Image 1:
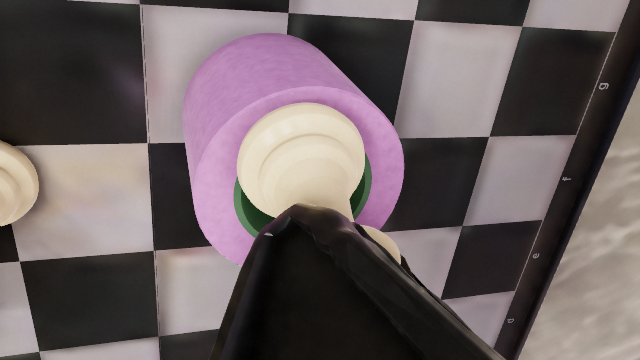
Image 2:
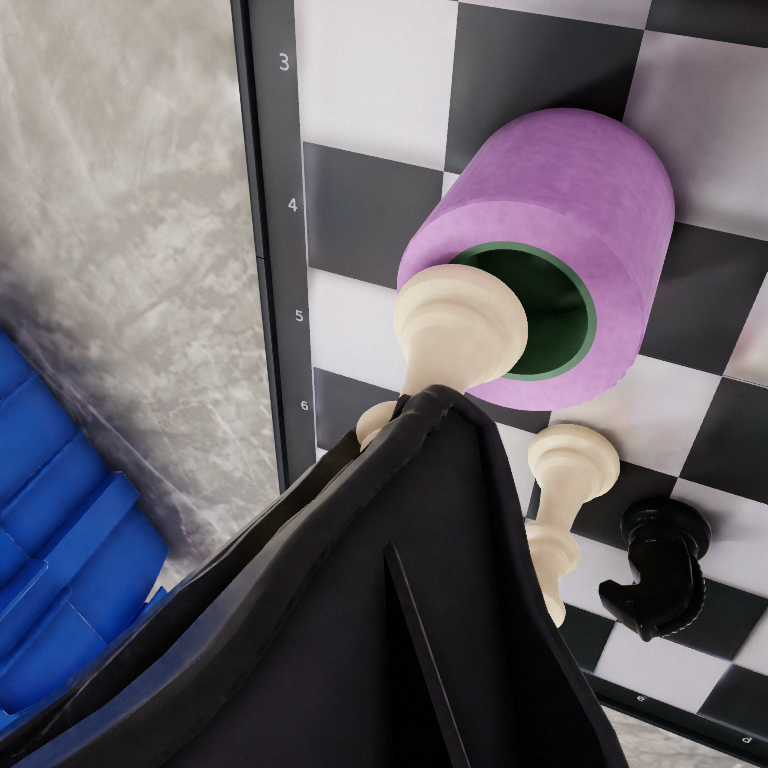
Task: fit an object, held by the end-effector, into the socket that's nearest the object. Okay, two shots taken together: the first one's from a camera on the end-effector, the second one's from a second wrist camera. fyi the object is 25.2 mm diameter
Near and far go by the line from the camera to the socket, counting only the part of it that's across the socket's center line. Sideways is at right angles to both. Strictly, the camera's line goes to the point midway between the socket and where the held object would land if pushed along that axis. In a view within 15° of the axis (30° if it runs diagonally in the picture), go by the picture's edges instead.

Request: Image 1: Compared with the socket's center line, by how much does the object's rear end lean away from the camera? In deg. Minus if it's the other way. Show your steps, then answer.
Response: If it were straight, the object would be seen about 31° from end-on
It's seen about 34° from end-on
Its rear end leans 34 - 31 = 3° further from the camera, so its leading end points nearer to the camera
So: 3
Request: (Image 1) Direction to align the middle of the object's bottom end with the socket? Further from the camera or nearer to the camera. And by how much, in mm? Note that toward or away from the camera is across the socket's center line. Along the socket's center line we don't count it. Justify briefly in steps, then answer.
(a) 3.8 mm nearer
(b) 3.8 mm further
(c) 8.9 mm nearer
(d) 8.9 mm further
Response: Image 1: leading end at [299, 158], socket at [305, 191]
Image 2: leading end at [462, 318], socket at [512, 315]
Let g be the gap along the axis, d the offset away from image 1's camera, and s the offset to the right in image 1
s ≈ 2.2 mm
In image 1 it looks -6.4 mm out along the axis: 0.57 g + 0.82 d - 0.01 s = -6.4
In image 2 it looks 4.5 mm out along the axis: 0.61 g - 0.54 d - 0.59 s = 4.5
Solving: g = 1.6 mm, d = -8.9 mm
So: d
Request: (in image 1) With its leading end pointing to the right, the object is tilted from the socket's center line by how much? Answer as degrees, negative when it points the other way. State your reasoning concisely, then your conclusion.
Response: Leading end at [299, 158]
10 mm back along its center line: [310, 186]
If it were straight, that would be at [313, 183]
The difference has a component of 3.8 px to the left
At about 5.49 px/mm, that's 3.8 / 5.49 = 0.7 mm
Its rear end leans asin(0.7 / 10) = 4° that way, so its leading end points to the right
So: 4
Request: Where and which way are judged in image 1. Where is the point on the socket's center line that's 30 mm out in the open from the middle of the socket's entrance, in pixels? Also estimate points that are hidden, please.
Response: [352, 285]
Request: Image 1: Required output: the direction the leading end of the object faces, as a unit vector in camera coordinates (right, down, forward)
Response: [-0.23, -0.55, 0.80]
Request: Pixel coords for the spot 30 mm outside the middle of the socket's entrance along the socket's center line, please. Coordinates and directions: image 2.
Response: [459, 421]
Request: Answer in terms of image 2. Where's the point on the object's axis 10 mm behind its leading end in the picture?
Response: [447, 352]
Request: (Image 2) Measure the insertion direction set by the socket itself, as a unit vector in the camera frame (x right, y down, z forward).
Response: [0.39, -0.61, 0.69]
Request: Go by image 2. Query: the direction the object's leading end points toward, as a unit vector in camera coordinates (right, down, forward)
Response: [0.33, -0.66, 0.68]
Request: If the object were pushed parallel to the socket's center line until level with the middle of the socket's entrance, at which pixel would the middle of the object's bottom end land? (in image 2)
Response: [465, 313]
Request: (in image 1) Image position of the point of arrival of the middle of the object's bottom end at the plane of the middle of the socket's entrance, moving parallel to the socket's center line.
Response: [297, 154]
